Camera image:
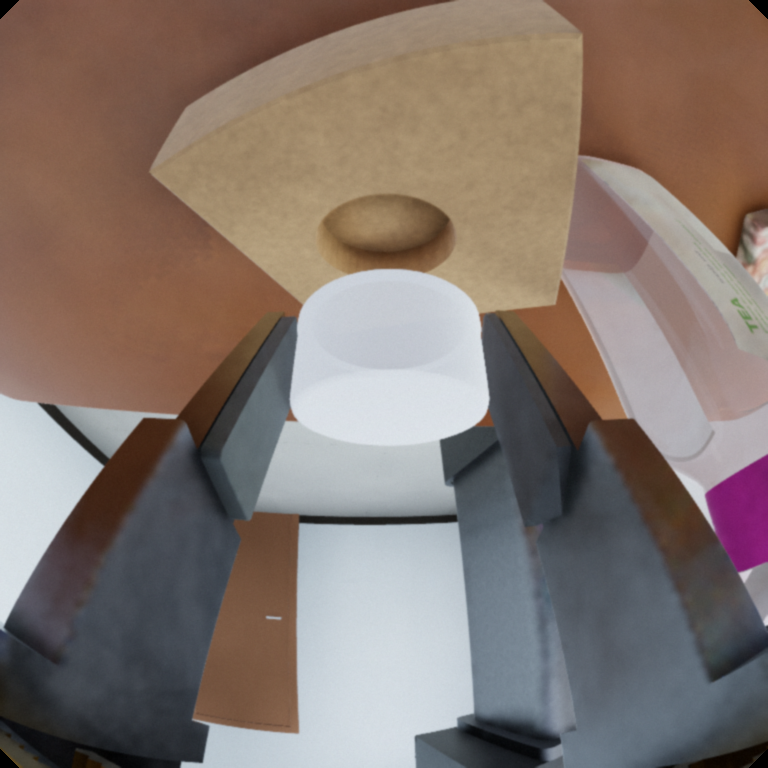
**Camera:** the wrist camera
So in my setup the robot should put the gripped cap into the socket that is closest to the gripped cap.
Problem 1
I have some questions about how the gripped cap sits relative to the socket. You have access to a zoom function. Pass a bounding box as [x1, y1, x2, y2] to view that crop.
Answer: [180, 50, 640, 510]
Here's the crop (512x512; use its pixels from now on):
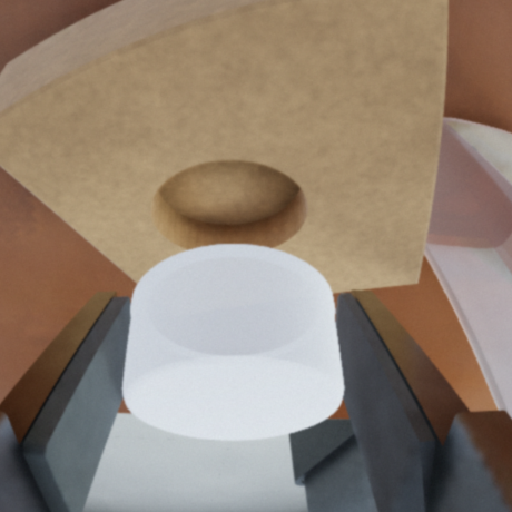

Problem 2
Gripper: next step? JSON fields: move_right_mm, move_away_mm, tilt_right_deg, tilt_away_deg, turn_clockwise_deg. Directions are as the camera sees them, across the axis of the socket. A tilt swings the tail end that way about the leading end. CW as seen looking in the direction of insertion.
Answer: {"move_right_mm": -0.3, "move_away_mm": 11.5, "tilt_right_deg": 0, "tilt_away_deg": 11, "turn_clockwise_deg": 0}

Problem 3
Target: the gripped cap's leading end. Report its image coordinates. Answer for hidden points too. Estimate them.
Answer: [232, 314]

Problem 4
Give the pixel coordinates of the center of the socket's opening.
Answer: [229, 215]

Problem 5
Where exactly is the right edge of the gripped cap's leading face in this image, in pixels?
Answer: [332, 315]

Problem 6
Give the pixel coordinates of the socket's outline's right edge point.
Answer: [307, 215]

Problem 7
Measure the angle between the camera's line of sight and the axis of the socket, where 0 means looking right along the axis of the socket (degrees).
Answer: 52°

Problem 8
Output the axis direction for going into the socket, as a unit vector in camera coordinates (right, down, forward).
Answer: [-0.01, -0.96, 0.28]

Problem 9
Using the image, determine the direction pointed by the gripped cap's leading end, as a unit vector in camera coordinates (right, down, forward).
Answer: [0.00, -0.89, 0.45]

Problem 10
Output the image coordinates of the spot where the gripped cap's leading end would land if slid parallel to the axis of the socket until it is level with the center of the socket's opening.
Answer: [230, 186]

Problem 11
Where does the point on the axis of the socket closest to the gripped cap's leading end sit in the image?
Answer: [231, 335]

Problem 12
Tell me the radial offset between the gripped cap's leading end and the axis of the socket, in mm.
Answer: 11.5 mm

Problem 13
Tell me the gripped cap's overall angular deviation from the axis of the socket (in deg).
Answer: 11°
